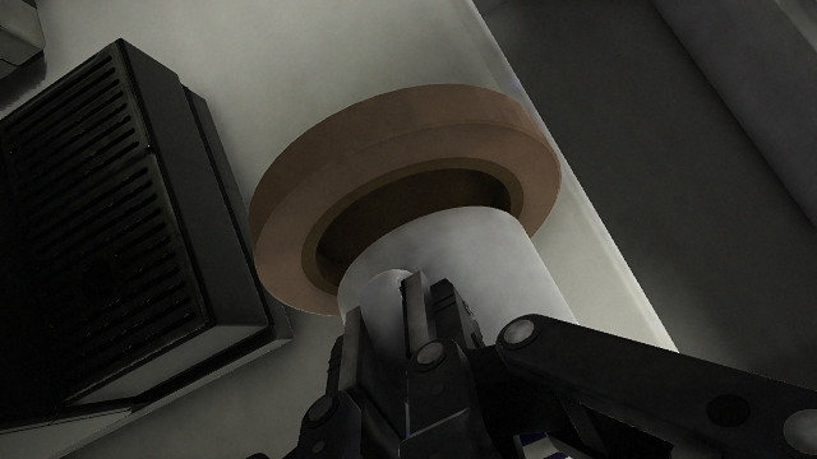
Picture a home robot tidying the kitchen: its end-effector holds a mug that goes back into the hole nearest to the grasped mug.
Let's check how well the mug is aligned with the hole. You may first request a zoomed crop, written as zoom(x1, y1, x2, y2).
zoom(210, 40, 580, 410)
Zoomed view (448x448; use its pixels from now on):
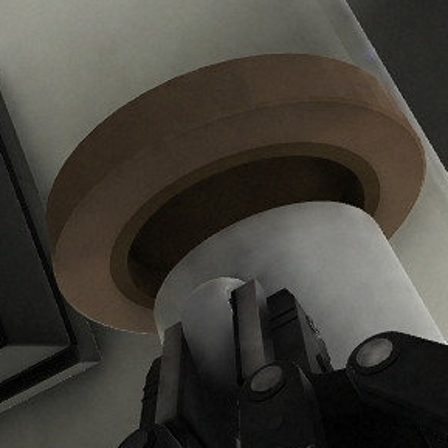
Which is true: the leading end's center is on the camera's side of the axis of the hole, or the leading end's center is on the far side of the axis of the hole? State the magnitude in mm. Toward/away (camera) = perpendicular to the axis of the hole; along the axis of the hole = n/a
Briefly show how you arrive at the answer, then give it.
Leading end at [265, 270], hole at [249, 240]
Gap along the axis ≈ 8.7 mm
Pushed straight in, it lands at [256, 250]
Its miss has a component of 11.6 px away from the camera
Scale that way ≈ 1.47 px/mm
Offset = 11.6 / 1.47 = 7.9 mm
Final answer: far side, 7.9 mm
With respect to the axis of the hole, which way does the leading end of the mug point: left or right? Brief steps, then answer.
Leading end at [265, 270]
10 mm back along its center line: [276, 295]
If it were straight, that would be at [274, 295]
The difference has a component of 1.2 px right
At about 3.03 px/mm, that's 1.2 / 3.03 = 0.4 mm
Its tail end leans asin(0.4 / 10) = 2° that way, so its leading end points left
Final answer: left
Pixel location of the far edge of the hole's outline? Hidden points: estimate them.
[269, 291]
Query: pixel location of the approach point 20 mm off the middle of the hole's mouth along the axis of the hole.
[269, 290]
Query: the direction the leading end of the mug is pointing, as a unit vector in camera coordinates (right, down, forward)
[-0.34, -0.78, 0.52]
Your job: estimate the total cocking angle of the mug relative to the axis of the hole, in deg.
2°
